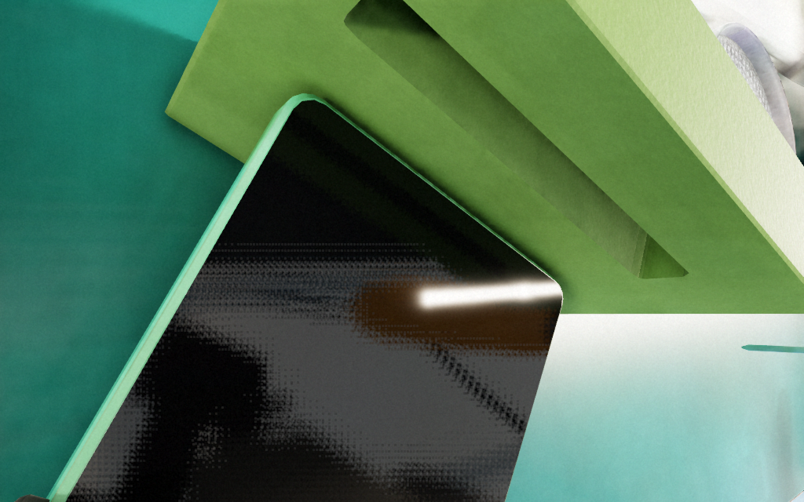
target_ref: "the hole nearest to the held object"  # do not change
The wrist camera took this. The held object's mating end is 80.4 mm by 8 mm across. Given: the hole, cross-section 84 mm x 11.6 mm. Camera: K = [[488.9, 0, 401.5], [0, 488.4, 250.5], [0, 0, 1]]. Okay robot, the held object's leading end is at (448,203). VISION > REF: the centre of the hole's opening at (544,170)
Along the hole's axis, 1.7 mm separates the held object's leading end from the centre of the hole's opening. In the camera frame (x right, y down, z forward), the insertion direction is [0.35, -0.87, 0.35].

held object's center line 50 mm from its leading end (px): (356,428)
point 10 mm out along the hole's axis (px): (530,217)
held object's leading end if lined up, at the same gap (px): (542,177)
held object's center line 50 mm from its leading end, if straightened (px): (362,431)
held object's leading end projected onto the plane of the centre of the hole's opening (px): (450,196)
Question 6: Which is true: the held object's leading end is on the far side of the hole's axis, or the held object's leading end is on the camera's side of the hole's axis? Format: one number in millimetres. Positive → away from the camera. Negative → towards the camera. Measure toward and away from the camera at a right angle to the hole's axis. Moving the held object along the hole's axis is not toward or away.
19.9
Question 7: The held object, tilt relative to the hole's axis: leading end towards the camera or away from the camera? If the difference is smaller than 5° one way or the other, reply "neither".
neither
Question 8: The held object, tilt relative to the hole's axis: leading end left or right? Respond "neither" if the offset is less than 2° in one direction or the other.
neither
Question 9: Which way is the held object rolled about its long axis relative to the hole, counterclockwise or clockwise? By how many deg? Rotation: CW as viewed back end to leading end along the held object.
clockwise, 0.2°
